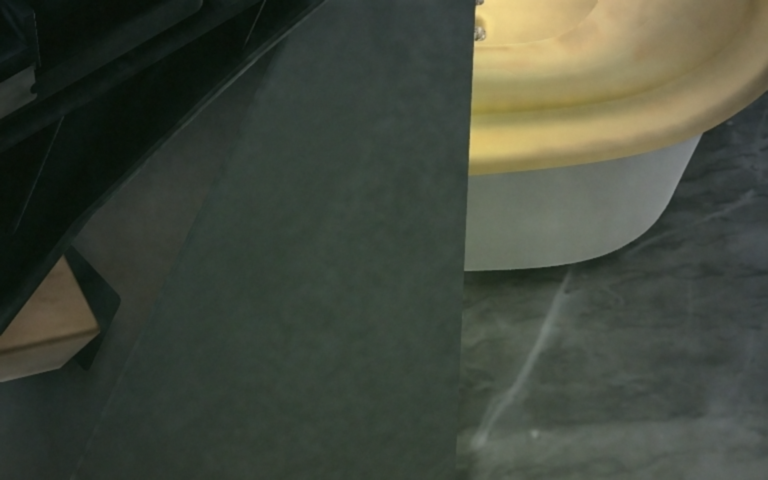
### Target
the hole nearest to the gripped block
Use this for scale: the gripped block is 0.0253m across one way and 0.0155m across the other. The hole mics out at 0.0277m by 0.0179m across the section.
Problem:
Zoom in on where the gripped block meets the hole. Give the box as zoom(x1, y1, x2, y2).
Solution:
zoom(0, 160, 270, 430)
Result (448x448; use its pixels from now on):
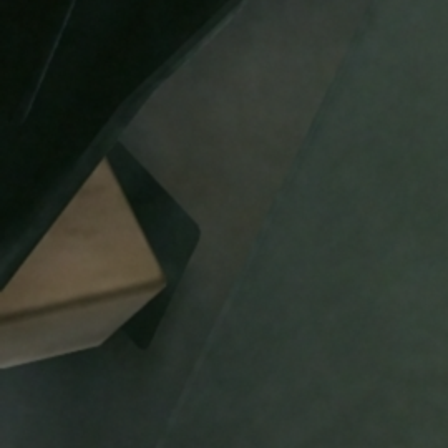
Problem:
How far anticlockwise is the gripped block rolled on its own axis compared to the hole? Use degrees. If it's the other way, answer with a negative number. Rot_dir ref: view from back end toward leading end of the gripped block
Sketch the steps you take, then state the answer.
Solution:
Across its leading end, its midline runs from (43, 127) to (137, 316)
Matched to the hole, that would run from (25, 156) to (156, 287)
So it's rolled about 23° clockwise
=> -23
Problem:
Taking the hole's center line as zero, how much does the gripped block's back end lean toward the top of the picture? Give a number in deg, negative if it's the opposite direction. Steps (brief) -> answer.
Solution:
Leading end at (90, 221)
10 mm back along its center line: (23, 234)
If it were straight, that would be at (22, 227)
The difference has a component of 7.6 px toward the bottom of the picture
At about 8.85 px/mm, that's 7.6 / 8.85 = 0.9 mm
Its back end leans asin(0.9 / 10) = 5° that way, so its leading end points toward the top of the picture
=> -5
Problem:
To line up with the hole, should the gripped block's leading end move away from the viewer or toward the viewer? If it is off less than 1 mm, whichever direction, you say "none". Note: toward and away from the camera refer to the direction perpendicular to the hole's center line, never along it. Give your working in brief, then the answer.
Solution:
Leading end at (90, 221), hole at (105, 219)
Gap along the axis ≈ 2.2 mm
Pushed straight in, it lands at (104, 219)
Its miss has a component of 1.5 px away from the viewer
Scale that way ≈ 5.73 px/mm
Offset = 1.5 / 5.73 = 0.3 mm
=> none
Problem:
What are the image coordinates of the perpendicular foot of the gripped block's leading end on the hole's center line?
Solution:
(91, 220)
